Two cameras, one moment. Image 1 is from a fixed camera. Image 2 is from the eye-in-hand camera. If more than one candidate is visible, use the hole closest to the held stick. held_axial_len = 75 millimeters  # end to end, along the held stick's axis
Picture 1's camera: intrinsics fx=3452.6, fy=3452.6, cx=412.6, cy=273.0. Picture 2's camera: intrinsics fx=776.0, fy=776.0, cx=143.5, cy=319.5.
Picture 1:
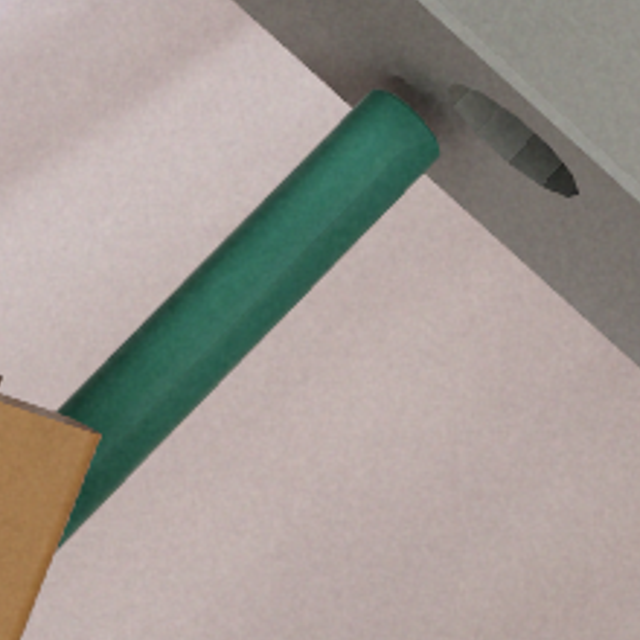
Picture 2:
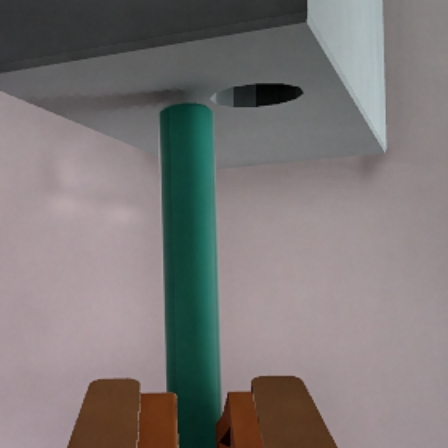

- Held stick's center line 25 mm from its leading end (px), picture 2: x=193, y=386
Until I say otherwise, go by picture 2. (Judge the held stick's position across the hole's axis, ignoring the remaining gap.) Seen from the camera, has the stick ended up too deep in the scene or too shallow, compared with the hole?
Too shallow
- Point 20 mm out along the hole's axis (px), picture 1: x=257, y=439
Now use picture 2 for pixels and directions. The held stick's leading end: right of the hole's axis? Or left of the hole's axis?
Left
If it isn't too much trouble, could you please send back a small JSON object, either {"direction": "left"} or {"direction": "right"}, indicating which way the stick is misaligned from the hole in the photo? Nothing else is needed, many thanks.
{"direction": "left"}
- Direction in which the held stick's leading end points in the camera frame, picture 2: [-0.03, -1.00, 0.03]
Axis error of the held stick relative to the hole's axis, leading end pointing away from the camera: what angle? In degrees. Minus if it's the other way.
4
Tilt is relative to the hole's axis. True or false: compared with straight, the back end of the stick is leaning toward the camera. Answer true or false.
true
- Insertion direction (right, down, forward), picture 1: [0.64, -0.75, 0.19]
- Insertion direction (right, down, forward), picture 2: [-0.04, -1.00, -0.03]
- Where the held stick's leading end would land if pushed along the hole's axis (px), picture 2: x=185, y=93
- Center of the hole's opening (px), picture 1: x=512, y=140
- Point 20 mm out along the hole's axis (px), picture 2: x=263, y=311
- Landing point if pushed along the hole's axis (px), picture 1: x=427, y=98
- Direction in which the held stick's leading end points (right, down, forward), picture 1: [0.68, -0.70, 0.22]
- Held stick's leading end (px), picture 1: x=409, y=118
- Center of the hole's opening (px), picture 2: x=256, y=96
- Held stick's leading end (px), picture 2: x=185, y=109
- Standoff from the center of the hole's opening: 0.0015 m
